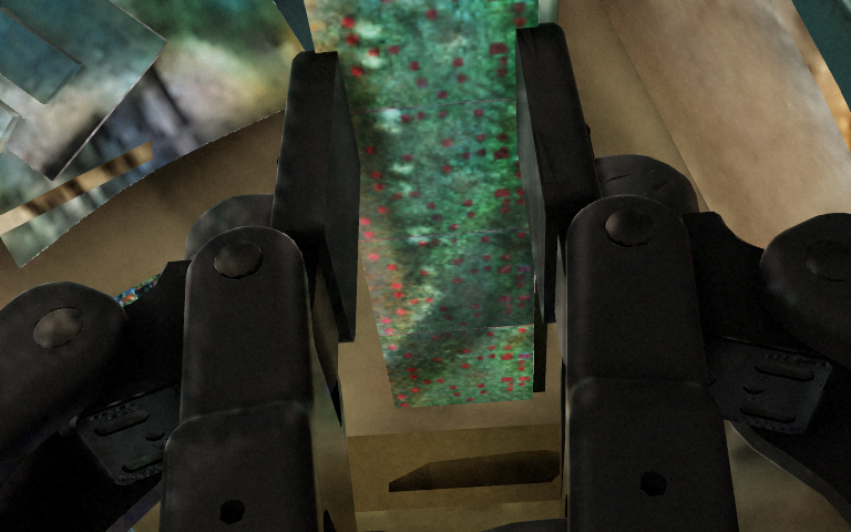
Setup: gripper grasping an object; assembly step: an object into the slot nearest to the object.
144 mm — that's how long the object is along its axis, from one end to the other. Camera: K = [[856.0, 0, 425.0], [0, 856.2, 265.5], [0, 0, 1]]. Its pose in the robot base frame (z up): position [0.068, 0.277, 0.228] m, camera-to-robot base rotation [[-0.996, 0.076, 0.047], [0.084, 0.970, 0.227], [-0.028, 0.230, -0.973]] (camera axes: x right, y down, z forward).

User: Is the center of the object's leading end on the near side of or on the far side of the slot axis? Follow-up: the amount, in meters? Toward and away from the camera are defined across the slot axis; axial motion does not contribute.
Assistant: Far side, 0.0173 m

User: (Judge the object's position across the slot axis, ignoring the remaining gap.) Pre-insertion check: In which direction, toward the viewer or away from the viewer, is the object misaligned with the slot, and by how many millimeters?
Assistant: Away from the viewer, 17.3 mm

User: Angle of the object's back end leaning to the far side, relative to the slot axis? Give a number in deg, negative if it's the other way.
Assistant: -6

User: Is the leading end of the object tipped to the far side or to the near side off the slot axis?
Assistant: Far side

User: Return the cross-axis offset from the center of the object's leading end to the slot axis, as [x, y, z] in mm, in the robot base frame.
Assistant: [-0.3, 8.8, 14.9]

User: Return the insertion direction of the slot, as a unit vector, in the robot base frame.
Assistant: [0.00, 0.86, -0.51]

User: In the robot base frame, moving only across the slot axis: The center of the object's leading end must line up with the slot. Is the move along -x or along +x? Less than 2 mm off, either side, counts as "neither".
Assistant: neither
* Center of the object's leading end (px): (469, 396)
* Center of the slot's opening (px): (476, 470)
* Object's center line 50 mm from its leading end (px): (456, 250)
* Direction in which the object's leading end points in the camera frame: [0.09, 0.64, 0.76]
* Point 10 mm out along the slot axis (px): (474, 443)
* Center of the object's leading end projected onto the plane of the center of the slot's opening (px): (470, 404)
